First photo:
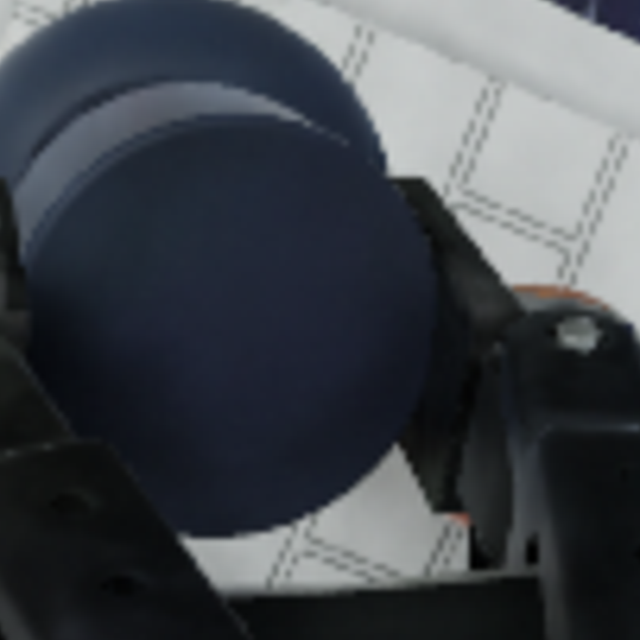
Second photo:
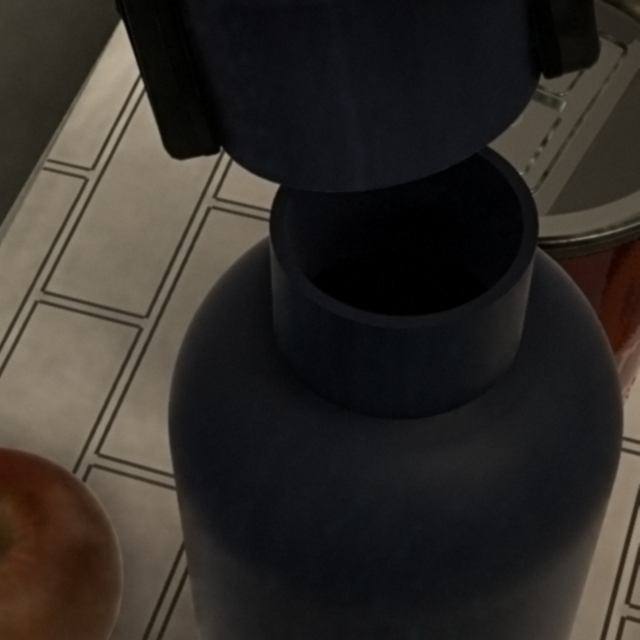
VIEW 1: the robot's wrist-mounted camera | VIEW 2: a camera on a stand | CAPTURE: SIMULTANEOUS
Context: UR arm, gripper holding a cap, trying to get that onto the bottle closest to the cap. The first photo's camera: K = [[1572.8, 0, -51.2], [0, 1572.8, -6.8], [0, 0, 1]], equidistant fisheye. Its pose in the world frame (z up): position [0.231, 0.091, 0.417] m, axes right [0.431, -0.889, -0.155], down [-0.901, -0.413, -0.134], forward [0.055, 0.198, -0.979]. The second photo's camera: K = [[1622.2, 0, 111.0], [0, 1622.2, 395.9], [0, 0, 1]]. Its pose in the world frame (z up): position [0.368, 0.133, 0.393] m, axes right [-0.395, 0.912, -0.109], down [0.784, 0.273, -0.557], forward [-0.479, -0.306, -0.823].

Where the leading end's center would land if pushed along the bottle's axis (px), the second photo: x=369, y=196
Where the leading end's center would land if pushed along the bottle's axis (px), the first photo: x=186, y=263
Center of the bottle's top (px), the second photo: x=402, y=221
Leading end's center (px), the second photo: x=373, y=87
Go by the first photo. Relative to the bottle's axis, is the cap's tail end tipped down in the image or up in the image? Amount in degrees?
11 degrees down
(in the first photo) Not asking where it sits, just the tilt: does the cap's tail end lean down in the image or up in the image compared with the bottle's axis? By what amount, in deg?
11 degrees down
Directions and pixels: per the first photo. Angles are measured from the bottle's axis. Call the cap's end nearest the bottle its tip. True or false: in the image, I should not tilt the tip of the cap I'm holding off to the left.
True
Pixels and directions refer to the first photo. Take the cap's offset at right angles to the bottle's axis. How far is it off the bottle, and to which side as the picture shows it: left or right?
3.8 mm to the right
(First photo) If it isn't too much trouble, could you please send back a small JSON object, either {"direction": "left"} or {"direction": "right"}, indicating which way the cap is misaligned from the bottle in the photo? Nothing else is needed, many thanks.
{"direction": "right"}
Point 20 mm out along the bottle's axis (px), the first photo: x=151, y=225
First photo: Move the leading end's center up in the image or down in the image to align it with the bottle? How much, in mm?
5.1 mm up
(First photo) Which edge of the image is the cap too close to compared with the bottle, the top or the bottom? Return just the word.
bottom
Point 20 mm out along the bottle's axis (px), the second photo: x=408, y=119
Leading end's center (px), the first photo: x=184, y=270
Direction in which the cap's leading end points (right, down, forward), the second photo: [0.27, 0.68, 0.68]
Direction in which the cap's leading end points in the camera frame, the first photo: [-0.01, -0.05, 1.00]
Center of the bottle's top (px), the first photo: x=155, y=223
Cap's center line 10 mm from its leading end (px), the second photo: x=360, y=22
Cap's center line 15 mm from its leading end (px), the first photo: x=207, y=302
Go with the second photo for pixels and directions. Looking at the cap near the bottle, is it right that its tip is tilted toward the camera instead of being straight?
Yes
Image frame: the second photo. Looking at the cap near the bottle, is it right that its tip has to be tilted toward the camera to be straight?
No
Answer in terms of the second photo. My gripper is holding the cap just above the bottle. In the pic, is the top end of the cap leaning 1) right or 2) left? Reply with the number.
2
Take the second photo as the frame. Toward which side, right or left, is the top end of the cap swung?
left
